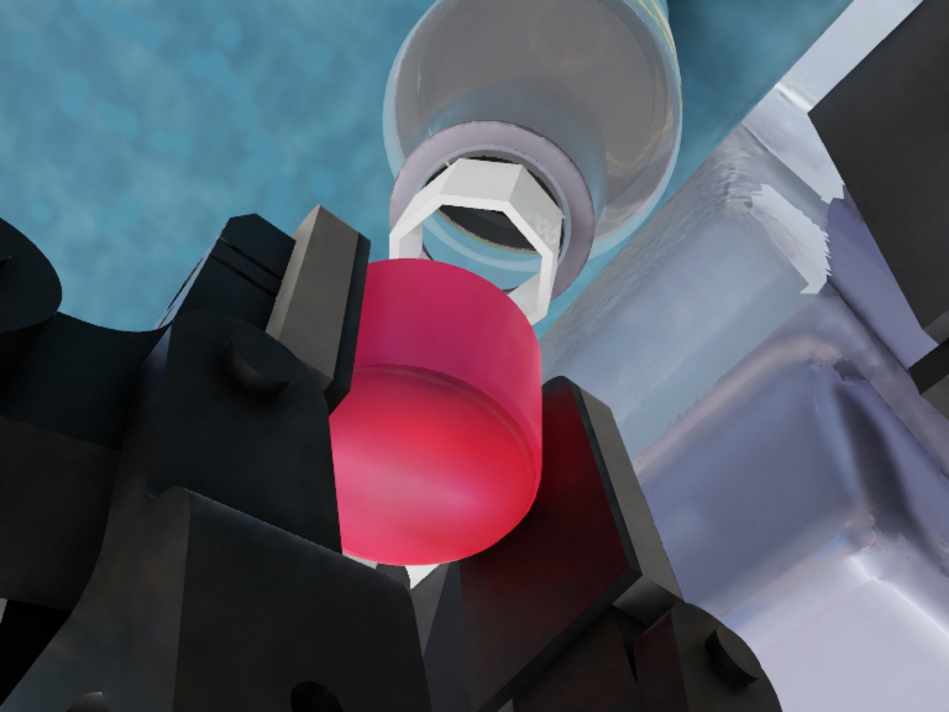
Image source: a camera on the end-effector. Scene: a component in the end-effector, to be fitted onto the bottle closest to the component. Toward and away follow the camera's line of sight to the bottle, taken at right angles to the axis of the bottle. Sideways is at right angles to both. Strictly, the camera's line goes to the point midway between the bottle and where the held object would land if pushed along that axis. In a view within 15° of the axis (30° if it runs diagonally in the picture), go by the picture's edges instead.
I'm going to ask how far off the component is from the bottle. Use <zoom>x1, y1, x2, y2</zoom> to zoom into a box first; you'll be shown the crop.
<zoom>240, 180, 660, 600</zoom>
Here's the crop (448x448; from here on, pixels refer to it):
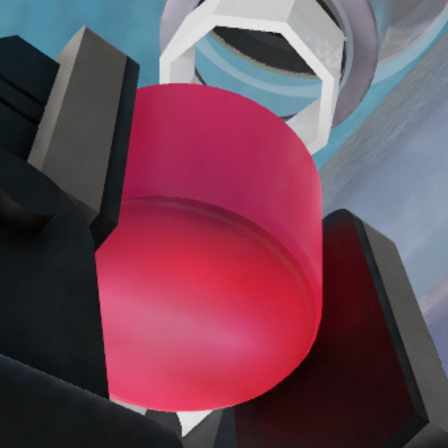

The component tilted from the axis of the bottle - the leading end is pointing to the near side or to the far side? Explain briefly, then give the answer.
Leading end at (188, 198)
10 mm back along its center line: (178, 256)
If it were straight, that would be at (167, 245)
The difference has a component of 6.5 px to the far side
At about 7.89 px/mm, that's 6.5 / 7.89 = 0.8 mm
Its tail end leans asin(0.8 / 10) = 5° that way, so its leading end points to the near side
=> Near side

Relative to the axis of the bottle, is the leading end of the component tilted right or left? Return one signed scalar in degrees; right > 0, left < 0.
-8

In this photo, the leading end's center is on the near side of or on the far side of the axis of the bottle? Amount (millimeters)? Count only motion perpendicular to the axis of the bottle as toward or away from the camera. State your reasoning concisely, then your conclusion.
Leading end at (188, 198), bottle at (244, 101)
Gap along the axis ≈ 23.3 mm
Pushed straight on, it lands at (226, 111)
Its miss has a component of 16.0 px to the far side
Scale that way ≈ 6.83 px/mm
Offset = 16.0 / 6.83 = 2.3 mm
=> 2.3 mm to the far side

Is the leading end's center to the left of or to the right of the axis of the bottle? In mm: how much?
1.6 mm left

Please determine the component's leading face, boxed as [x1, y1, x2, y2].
[56, 82, 321, 296]

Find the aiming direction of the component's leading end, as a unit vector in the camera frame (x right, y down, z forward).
[0.06, -0.60, 0.80]

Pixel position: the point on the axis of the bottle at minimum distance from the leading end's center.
(208, 187)
